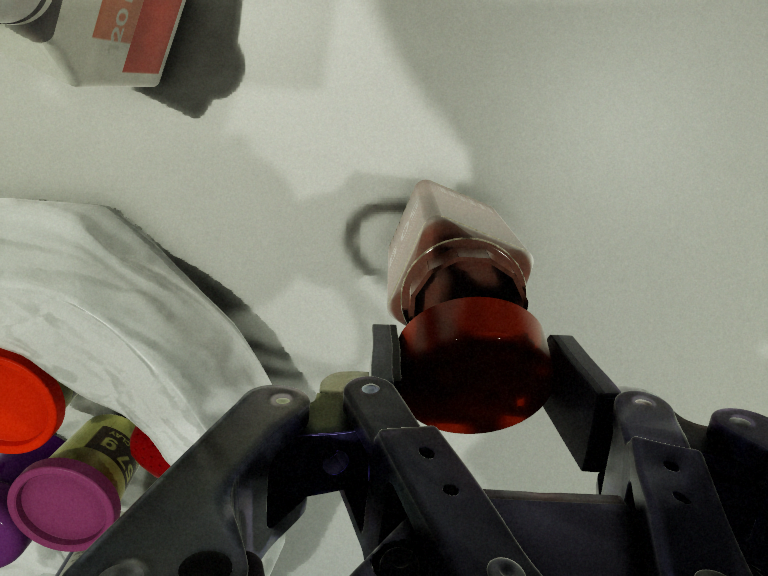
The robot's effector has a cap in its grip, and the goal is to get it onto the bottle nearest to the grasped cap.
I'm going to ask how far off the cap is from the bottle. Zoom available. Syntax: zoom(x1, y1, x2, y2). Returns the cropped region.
zoom(300, 170, 600, 470)
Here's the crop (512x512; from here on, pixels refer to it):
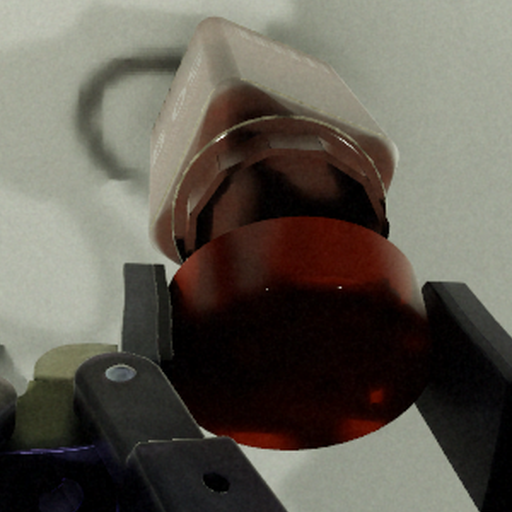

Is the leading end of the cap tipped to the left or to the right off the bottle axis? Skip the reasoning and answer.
right

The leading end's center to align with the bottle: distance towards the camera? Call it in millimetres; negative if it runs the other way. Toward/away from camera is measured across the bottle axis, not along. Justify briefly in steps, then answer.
Leading end at (290, 309), bottle at (287, 244)
Gap along the axis ≈ 15.2 mm
Pushed straight on, it lands at (279, 273)
Its miss has a component of 24.8 px further from the camera
Scale that way ≈ 4.9 px/mm
Offset = 24.8 / 4.9 = 5.1 mm
=> 5.1

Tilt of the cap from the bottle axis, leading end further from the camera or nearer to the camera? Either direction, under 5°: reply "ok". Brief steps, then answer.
Leading end at (290, 309)
10 mm back along its center line: (296, 354)
If it were straight, that would be at (298, 337)
The difference has a component of 18.0 px further from the camera
At about 5.41 px/mm, that's 18.0 / 5.41 = 3.3 mm
Its rear end leans asin(3.3 / 10) = 19° that way, so its leading end points nearer to the camera
=> nearer
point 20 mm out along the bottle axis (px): (302, 291)
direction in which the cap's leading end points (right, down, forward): [0.01, -0.65, 0.76]
